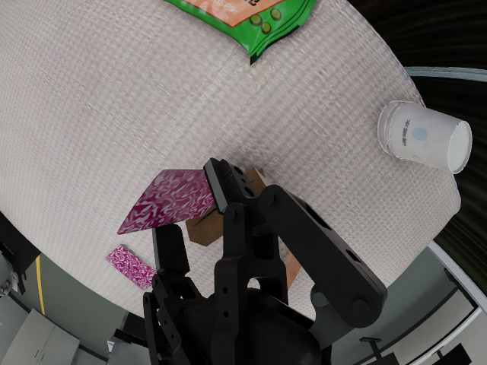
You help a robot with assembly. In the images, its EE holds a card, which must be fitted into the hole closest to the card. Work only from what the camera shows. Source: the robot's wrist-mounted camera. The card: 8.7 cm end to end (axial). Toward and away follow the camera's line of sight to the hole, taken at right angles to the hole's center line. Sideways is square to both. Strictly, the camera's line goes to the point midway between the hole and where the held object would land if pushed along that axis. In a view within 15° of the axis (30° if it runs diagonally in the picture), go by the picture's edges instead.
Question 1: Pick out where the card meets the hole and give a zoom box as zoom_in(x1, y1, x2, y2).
zoom_in(90, 30, 290, 230)
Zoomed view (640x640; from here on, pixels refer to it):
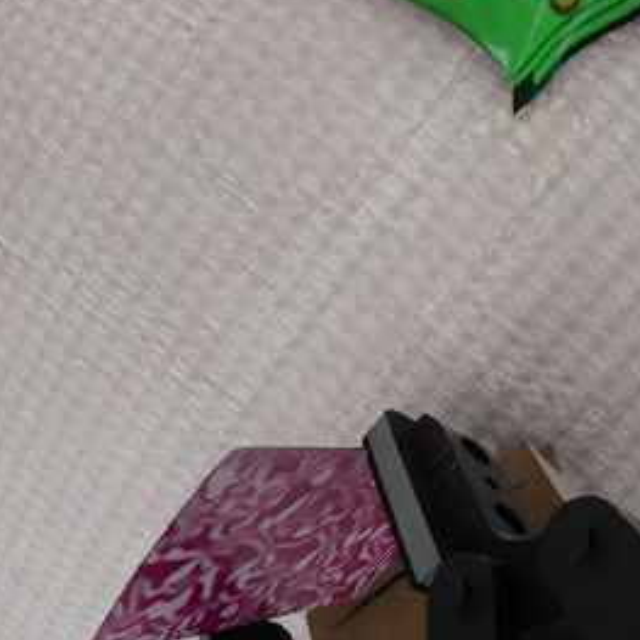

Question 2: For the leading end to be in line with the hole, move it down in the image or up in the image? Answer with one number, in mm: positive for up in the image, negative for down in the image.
-7

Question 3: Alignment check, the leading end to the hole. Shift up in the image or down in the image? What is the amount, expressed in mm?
Down, 7 mm

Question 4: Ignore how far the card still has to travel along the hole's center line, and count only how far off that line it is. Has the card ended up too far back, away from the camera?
No

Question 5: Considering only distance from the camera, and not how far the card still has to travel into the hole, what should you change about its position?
Move it farther from the camera

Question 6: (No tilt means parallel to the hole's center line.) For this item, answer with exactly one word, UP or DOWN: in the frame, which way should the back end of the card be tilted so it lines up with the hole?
UP

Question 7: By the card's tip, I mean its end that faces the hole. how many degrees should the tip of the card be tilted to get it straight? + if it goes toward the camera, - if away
+21°

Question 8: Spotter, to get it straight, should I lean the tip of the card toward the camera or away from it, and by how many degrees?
Toward the camera, 21°
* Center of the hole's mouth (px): [421, 558]
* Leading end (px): [424, 528]
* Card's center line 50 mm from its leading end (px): [294, 546]
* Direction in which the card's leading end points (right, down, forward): [0.42, -0.02, 0.91]
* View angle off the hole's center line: 45°
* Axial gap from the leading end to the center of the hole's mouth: 10 mm
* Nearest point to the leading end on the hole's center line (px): [399, 544]
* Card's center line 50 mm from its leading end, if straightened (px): [282, 432]
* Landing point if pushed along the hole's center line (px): [446, 543]
